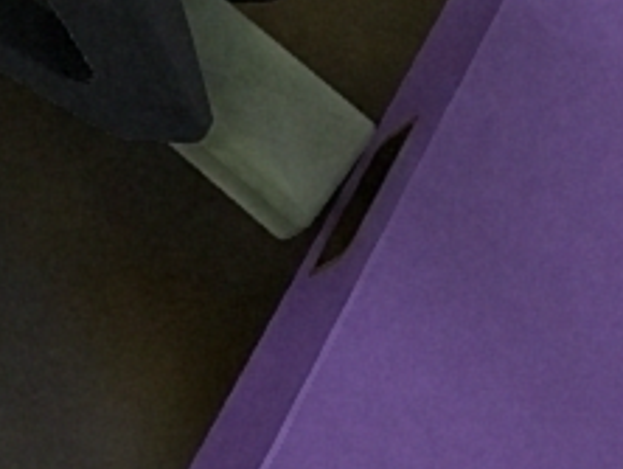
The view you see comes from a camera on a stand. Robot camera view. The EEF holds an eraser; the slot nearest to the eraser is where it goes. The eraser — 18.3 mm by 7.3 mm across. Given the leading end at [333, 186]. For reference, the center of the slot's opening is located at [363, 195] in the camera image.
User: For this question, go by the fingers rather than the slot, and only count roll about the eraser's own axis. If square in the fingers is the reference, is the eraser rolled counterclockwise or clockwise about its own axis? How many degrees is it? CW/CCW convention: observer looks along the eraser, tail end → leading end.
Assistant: counterclockwise, 1°
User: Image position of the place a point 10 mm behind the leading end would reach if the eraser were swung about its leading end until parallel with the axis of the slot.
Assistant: [265, 138]
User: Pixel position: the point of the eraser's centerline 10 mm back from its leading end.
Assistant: [270, 132]
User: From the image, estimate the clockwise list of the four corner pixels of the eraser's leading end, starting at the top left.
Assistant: [356, 146], [384, 126], [308, 231], [282, 247]
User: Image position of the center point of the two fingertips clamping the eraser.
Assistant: [205, 63]
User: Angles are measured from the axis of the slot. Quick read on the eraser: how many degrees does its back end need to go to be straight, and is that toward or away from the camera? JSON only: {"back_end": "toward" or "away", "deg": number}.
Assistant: {"back_end": "toward", "deg": 2}
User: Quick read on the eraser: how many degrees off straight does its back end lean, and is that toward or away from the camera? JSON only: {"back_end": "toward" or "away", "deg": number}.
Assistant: {"back_end": "away", "deg": 2}
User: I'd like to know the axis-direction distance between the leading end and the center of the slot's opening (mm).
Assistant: 3.1 mm
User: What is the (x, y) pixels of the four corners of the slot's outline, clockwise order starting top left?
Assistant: [379, 146], [416, 120], [346, 251], [310, 271]
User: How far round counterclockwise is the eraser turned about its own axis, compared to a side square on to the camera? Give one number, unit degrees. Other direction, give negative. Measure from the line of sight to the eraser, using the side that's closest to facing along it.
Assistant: +32
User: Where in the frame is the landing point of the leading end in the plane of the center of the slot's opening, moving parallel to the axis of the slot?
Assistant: [354, 201]
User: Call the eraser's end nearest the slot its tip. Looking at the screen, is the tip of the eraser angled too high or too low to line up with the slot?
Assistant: Too low
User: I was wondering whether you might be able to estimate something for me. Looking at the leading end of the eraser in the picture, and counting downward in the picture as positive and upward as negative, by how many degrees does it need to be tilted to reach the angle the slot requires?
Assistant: -5°
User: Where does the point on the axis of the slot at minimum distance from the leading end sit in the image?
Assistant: [342, 180]
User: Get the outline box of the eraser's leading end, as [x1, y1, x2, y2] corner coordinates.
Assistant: [282, 126, 384, 247]
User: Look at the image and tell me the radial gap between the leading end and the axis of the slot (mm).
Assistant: 2.3 mm
